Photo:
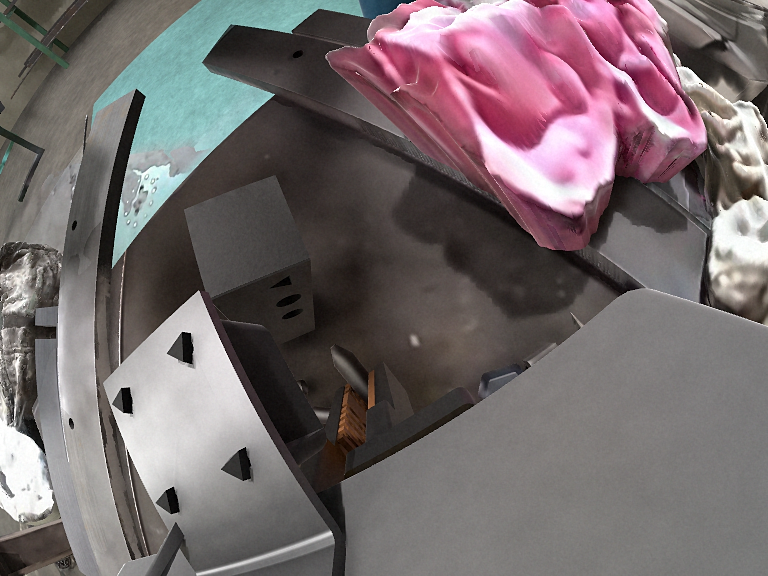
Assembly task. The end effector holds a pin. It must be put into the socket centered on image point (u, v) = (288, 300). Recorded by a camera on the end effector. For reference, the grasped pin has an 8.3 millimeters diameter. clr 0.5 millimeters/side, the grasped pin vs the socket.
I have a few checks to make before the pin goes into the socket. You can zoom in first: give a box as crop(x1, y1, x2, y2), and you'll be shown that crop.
crop(230, 270, 380, 420)
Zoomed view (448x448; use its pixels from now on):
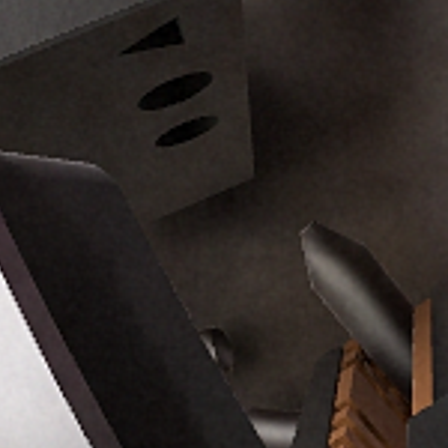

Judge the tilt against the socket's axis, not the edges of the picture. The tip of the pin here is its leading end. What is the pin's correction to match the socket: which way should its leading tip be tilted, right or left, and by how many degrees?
Right, 14 degrees

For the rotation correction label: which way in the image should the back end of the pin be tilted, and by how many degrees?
Left, 14°
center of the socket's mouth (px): [175, 91]
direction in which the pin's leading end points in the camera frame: [-0.58, -0.80, -0.15]
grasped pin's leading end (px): [308, 227]
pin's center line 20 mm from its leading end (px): [406, 349]
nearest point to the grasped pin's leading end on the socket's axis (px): [239, 241]
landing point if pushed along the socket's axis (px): [247, 91]
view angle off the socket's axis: 73°

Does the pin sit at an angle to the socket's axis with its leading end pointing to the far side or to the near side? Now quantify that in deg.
near side, 19°
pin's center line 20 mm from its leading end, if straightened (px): [379, 377]
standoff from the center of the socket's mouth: 1.86 cm

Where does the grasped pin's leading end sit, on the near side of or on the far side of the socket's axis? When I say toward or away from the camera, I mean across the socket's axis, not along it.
far side
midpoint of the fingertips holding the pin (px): [420, 362]
